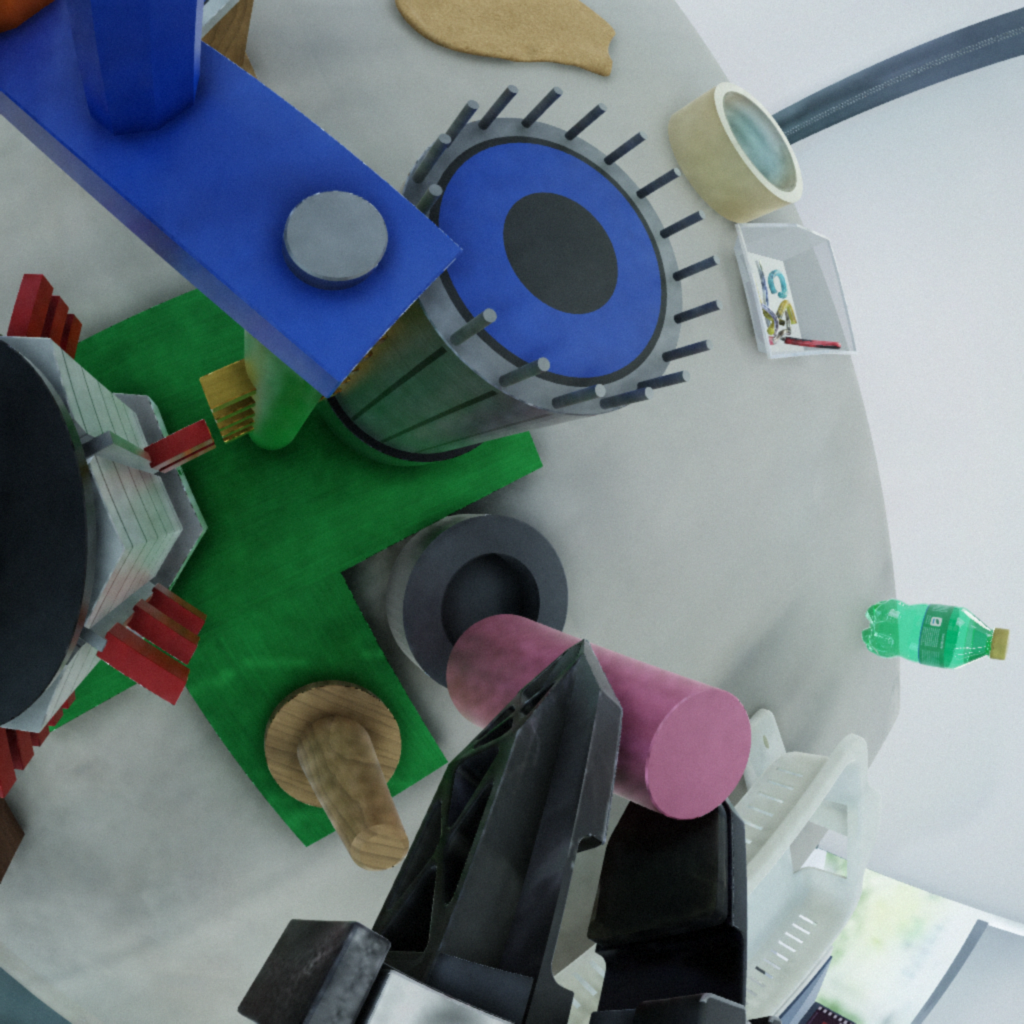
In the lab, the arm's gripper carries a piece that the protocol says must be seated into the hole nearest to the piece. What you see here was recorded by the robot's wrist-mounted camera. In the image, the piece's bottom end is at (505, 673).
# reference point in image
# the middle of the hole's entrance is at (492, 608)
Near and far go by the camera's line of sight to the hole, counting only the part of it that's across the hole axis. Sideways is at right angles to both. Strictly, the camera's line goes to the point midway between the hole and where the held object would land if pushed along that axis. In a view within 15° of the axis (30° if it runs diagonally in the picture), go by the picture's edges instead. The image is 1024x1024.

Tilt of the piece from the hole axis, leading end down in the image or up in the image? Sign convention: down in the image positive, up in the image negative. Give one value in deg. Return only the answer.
3
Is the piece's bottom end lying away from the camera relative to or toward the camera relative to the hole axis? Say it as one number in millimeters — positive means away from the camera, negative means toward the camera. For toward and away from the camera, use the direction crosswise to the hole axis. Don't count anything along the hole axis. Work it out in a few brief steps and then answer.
Leading end at (505, 673), hole at (492, 608)
Gap along the axis ≈ 32.5 mm
Pushed straight in, it lands at (467, 650)
Its miss has a component of 3.6 px toward the camera
Scale that way ≈ 2.18 px/mm
Offset = 3.6 / 2.18 = 1.7 mm
Answer: -1.7
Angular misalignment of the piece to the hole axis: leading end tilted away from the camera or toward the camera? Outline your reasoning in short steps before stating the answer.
If it were straight, the piece would be seen about 33° from end-on
It's seen about 21° from end-on
Its tail end leans 33 - 21 = 12° toward the camera, so its leading end points away from the camera
Answer: Away
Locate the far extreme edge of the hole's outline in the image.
(533, 629)
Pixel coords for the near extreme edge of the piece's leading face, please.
(452, 649)
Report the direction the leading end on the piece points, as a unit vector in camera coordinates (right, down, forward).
[-0.34, 0.14, 0.93]
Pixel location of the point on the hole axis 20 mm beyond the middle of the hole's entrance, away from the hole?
(516, 617)
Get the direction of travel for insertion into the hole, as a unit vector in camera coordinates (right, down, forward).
[-0.48, -0.01, 0.88]
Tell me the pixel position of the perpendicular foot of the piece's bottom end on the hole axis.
(534, 624)
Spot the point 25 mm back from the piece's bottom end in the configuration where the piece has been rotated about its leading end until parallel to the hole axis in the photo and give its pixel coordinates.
(543, 695)
